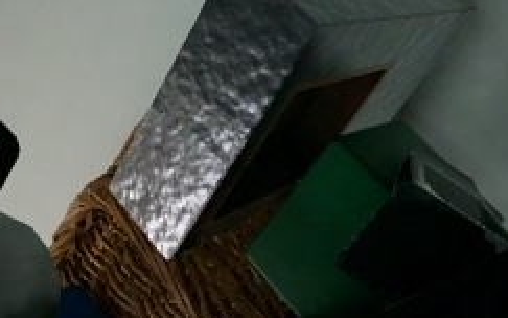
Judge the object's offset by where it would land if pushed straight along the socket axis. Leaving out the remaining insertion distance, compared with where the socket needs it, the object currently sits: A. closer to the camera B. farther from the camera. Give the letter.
B
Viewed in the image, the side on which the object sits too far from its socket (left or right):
Left
